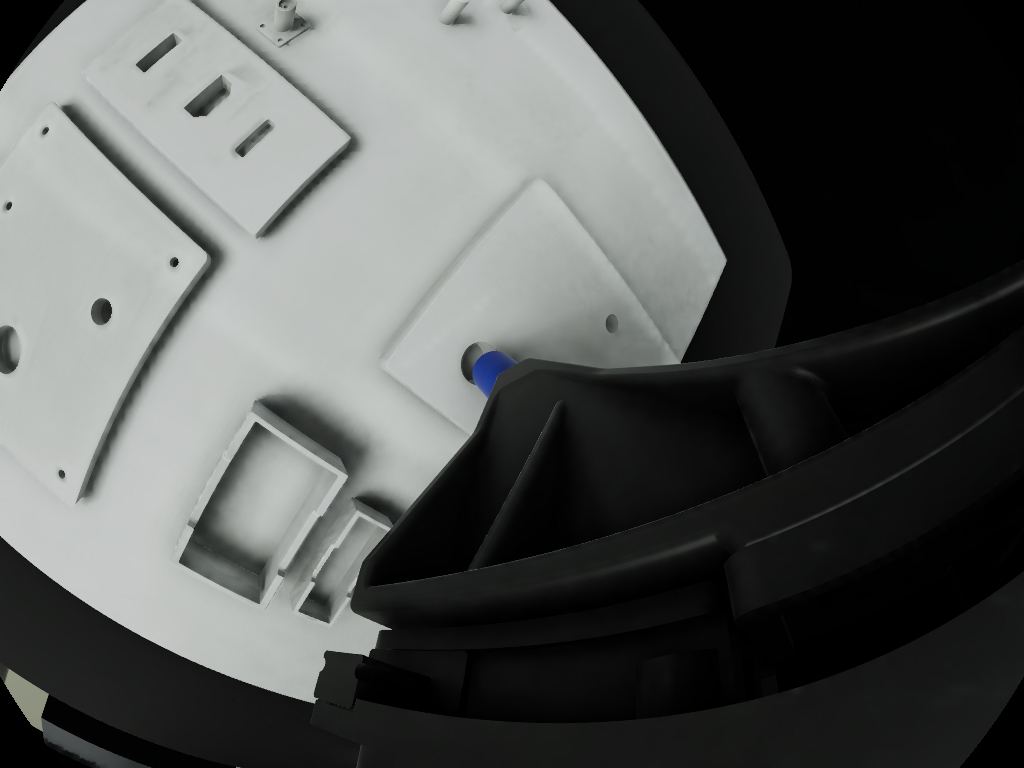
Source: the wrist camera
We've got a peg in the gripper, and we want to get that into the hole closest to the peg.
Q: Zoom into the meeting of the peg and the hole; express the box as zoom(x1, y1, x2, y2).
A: zoom(420, 290, 530, 400)
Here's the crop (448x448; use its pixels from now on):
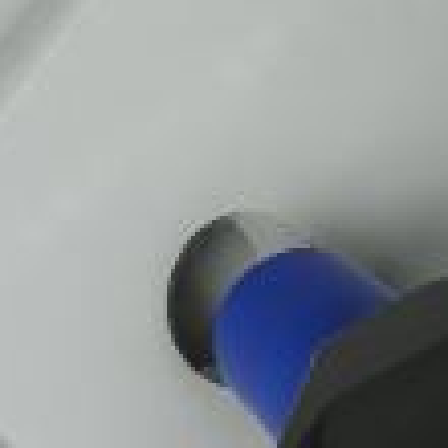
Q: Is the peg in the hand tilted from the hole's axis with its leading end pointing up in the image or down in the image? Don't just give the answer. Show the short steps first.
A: Leading end at (297,332)
10 mm back along its center line: (334,366)
If it were straight, that would be at (355,345)
The difference has a component of 25.1 px down in the image
At about 11.91 px/mm, that's 25.1 / 11.91 = 2.1 mm
Its rear end leans asin(2.1 / 10) = 12° that way, so its leading end points up in the image
=> Up
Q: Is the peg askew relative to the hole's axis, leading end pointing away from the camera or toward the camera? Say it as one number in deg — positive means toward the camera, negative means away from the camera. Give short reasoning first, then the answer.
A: Leading end at (297,332)
10 mm back along its center line: (334,366)
If it were straight, that would be at (355,345)
The difference has a component of 14.3 px toward the camera
At about 10.13 px/mm, that's 14.3 / 10.13 = 1.4 mm
Its rear end leans asin(1.4 / 10) = 8° that way, so its leading end points away from the camera
=> -8
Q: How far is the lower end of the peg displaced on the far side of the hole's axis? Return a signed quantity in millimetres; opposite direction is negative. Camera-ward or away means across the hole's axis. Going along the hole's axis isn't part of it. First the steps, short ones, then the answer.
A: Leading end at (297,332), hole at (249,300)
Gap along the axis ≈ 12.3 mm
Pushed straight in, it lands at (234,319)
Its miss has a component of 10.4 px toward the camera
Scale that way ≈ 9.21 px/mm
Offset = 10.4 / 9.21 = 1.1 mm
=> -1.1
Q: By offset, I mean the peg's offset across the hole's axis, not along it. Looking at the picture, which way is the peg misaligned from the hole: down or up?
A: Down
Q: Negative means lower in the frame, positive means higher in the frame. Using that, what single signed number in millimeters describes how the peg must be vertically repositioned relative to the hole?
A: +2.1 mm
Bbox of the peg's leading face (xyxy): [212, 246, 380, 416]
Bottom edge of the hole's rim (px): (231,387)
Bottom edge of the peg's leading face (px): (273,415)
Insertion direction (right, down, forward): [-0.53, -0.13, 0.84]
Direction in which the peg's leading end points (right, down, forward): [-0.35, -0.31, 0.88]
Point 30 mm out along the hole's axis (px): (421,333)
